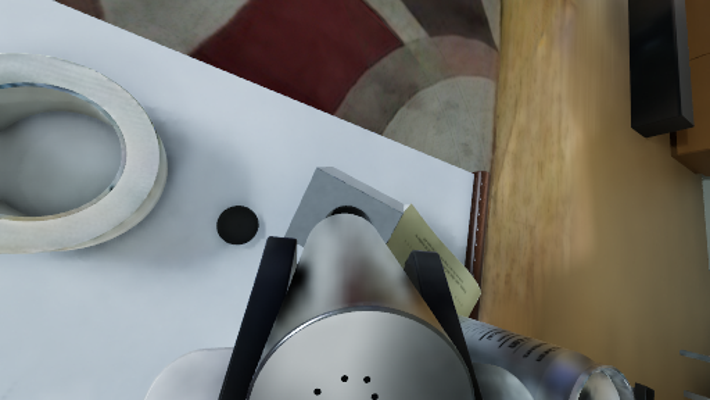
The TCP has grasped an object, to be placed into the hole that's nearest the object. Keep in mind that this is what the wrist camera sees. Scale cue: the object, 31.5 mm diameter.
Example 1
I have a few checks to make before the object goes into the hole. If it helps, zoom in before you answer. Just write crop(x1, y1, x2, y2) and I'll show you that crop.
crop(110, 20, 490, 400)
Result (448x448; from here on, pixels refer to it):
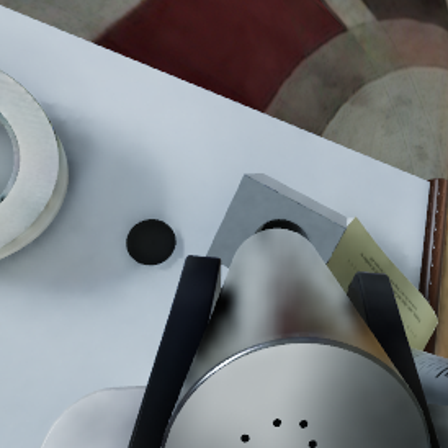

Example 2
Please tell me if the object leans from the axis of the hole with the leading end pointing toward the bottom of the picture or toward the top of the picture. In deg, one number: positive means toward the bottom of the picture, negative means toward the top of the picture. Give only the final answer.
+1

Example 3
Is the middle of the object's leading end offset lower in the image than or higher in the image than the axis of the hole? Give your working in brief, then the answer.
Leading end at (276, 274), hole at (280, 250)
Gap along the axis ≈ 67.6 mm
Pushed straight in, it lands at (303, 236)
Its miss has a component of 14.7 px toward the top of the picture
Scale that way ≈ 1.81 px/mm
Offset = 14.7 / 1.81 = 8.1 mm
=> higher

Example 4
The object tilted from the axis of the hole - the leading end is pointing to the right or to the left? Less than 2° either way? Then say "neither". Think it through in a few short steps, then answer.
Leading end at (276, 274)
50 mm back along its center line: (285, 347)
If it were straight, that would be at (223, 350)
The difference has a component of 60.1 px to the right
At about 4.93 px/mm, that's 60.1 / 4.93 = 12.2 mm
Its back end leans asin(12.2 / 50) = 14° that way, so its leading end points to the left
=> left

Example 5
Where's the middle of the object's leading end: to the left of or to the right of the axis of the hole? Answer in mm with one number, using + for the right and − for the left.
+12.6

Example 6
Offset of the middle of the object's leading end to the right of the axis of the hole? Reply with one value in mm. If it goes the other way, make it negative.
+12.6

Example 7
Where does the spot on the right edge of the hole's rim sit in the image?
(311, 251)

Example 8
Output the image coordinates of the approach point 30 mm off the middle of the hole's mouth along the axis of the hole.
(267, 265)
